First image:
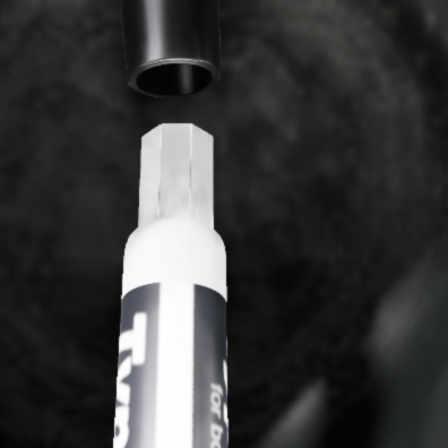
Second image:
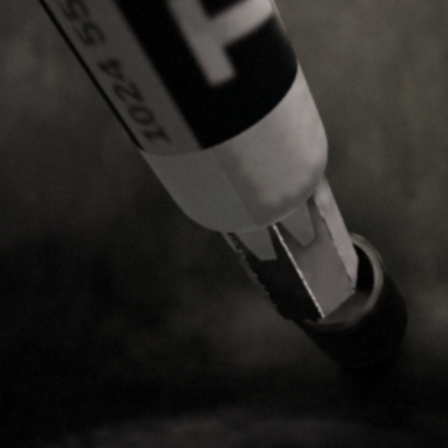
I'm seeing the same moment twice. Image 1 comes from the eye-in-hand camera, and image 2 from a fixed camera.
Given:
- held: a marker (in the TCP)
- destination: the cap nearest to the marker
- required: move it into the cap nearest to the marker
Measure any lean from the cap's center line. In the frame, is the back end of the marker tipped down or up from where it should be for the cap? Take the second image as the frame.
up
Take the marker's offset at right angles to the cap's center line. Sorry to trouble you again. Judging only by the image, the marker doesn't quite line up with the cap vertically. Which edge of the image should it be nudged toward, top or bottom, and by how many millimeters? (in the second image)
Top, 3.1 mm
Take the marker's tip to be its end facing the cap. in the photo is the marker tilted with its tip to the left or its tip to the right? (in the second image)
right
